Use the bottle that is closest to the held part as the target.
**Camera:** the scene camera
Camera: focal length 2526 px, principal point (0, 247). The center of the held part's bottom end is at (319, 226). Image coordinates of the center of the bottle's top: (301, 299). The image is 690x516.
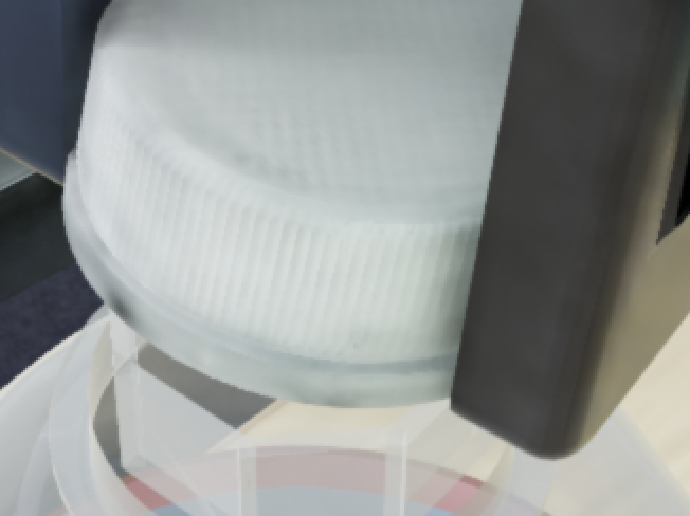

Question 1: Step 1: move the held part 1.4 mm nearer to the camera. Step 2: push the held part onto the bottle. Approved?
No. Tilt the held part's rear end 9° to the left and 7° nearer to the camera, pivoting on its leading end. Then make that move, and slide it straight on.
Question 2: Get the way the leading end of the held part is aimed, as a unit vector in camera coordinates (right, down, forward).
[-0.08, 0.74, 0.67]
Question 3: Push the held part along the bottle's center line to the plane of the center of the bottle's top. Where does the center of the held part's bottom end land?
(318, 281)
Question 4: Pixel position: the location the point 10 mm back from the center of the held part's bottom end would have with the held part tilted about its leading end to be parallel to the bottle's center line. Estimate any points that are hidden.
(319, 99)
